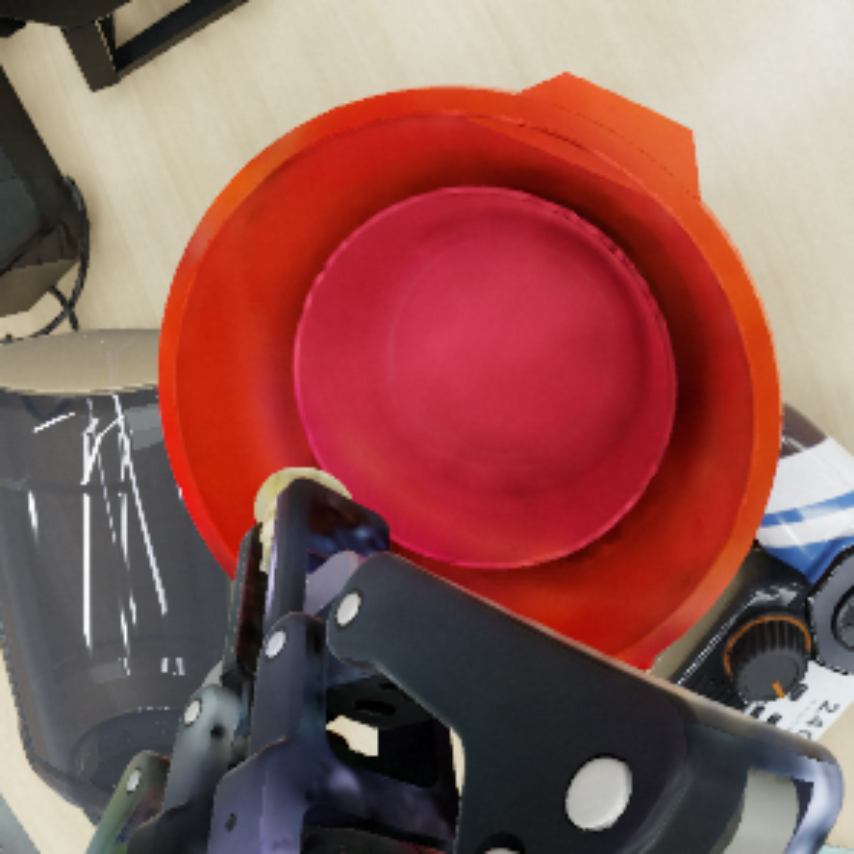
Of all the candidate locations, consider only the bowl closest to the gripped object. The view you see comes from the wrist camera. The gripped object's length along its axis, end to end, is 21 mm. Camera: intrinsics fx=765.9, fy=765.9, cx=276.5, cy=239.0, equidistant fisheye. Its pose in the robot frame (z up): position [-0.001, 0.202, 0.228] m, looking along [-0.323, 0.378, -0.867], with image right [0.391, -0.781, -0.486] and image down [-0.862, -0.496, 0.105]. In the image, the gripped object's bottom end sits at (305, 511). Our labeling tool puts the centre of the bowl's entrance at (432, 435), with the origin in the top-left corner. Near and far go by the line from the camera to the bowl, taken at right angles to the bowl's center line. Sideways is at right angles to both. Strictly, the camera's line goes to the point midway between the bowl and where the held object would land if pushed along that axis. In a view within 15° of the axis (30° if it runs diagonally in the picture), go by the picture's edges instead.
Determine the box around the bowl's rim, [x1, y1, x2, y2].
[175, 115, 752, 688]
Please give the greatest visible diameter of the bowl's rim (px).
597 px
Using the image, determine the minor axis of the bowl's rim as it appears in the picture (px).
552 px
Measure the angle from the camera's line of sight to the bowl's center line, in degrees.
27°
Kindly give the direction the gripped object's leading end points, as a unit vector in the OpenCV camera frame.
[0.24, -0.20, 0.95]
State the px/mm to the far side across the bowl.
4.2
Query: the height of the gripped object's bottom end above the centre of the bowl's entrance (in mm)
20.5 mm
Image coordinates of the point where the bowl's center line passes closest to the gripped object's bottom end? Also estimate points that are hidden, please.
(398, 471)
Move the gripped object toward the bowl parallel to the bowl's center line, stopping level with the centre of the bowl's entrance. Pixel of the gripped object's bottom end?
(346, 475)
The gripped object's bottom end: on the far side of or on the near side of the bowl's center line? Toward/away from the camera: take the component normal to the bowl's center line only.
far side
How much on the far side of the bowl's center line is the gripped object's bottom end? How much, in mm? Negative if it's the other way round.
22.5
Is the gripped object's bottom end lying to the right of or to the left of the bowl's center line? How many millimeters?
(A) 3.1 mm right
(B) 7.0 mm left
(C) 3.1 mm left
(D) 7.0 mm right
B
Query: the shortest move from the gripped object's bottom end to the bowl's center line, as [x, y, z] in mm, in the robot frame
[20.5, -11.7, 0.0]
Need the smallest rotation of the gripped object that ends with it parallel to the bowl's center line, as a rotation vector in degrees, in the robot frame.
[-16, -2, 0]
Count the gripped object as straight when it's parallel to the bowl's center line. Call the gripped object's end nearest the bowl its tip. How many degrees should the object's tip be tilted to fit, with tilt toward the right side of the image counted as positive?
15°
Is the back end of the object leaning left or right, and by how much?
Right, 15°
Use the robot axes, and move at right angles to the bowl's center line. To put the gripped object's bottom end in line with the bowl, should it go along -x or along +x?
+x
